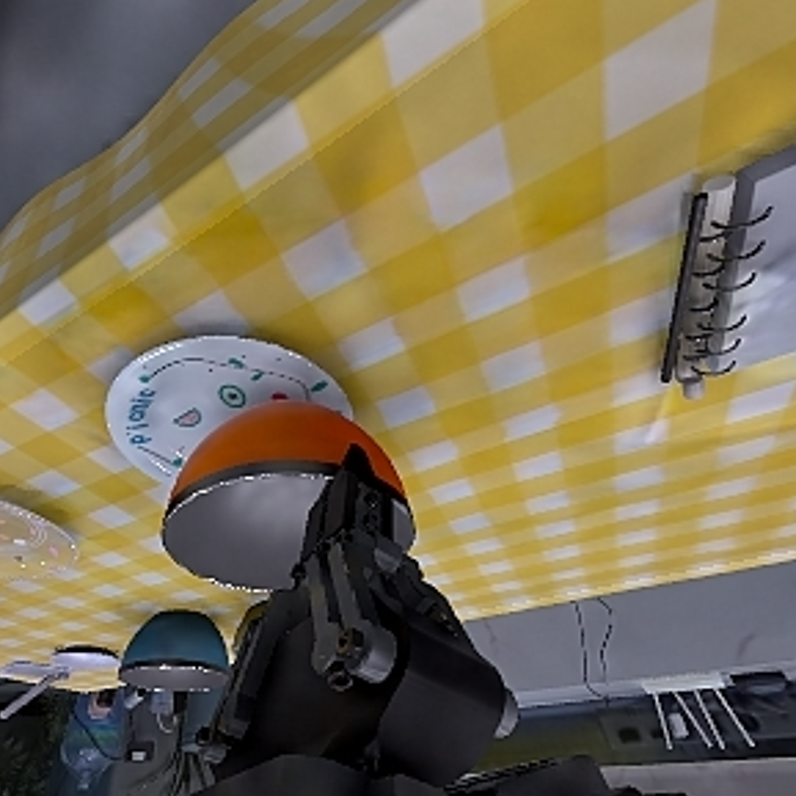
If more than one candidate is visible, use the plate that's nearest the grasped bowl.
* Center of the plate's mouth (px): [232, 436]
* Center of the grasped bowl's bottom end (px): [287, 439]
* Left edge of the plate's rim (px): [121, 431]
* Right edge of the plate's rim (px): [339, 440]
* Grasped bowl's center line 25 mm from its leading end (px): [288, 474]
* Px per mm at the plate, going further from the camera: 1.1
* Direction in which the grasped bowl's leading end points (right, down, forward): [-0.02, -0.79, 0.61]
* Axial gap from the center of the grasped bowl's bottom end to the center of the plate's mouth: 3.3 mm
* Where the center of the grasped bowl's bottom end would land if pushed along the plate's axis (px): [287, 435]
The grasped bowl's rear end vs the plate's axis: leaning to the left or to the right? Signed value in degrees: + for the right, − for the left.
0.2
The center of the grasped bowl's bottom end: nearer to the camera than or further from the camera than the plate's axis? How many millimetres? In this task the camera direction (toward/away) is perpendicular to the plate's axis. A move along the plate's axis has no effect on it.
Can't tell exactly from this view: probably between 9.0 mm nearer and 2.0 mm further. I'd look again from closer, or from another side.
